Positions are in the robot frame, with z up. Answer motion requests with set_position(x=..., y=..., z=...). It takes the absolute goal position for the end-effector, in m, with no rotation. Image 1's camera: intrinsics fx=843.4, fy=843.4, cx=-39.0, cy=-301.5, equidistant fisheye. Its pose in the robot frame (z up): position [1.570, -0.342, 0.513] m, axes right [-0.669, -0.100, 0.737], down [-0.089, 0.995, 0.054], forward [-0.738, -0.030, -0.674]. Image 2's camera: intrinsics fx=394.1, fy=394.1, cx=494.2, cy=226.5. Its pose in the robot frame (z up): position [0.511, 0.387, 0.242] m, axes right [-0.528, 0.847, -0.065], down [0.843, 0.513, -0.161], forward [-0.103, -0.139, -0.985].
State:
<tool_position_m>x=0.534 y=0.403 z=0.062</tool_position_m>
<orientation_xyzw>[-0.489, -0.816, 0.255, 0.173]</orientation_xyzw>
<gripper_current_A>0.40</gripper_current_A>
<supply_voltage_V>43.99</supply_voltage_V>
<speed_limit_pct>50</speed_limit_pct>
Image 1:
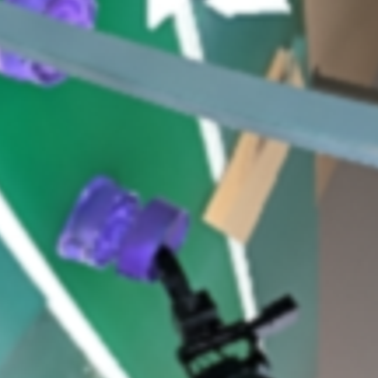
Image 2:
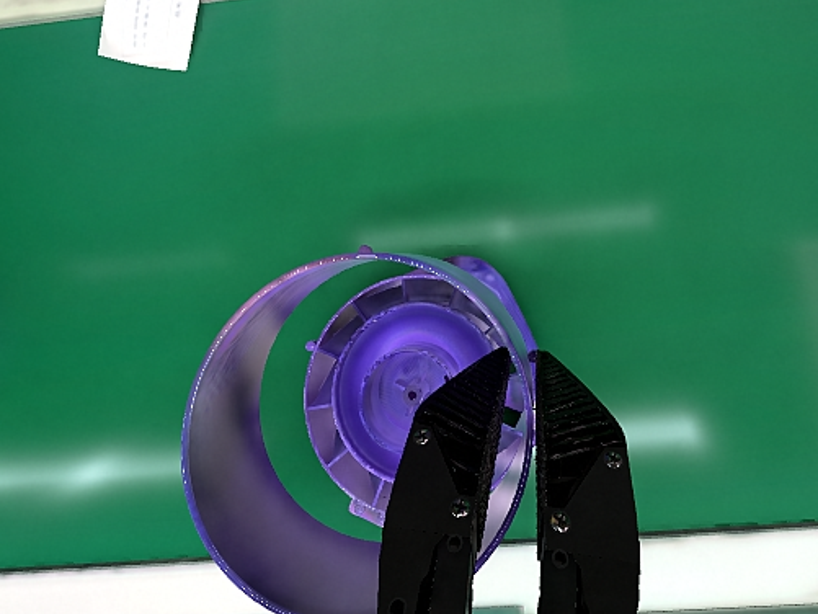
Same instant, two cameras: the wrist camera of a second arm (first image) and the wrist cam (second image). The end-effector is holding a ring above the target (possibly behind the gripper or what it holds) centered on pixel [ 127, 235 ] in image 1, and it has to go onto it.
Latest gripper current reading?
0.40 A
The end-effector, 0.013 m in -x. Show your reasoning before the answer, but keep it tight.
Now at x=0.534 y=0.403 z=0.062
Move by x=-0.013 y=0.000 z=0.000
x: 0.534 - 0.013 = 0.521
y: 0.403 + 0.000 = 0.403
z: 0.062 + 0.000 = 0.062
So: set_position(x=0.521, y=0.403, z=0.062)
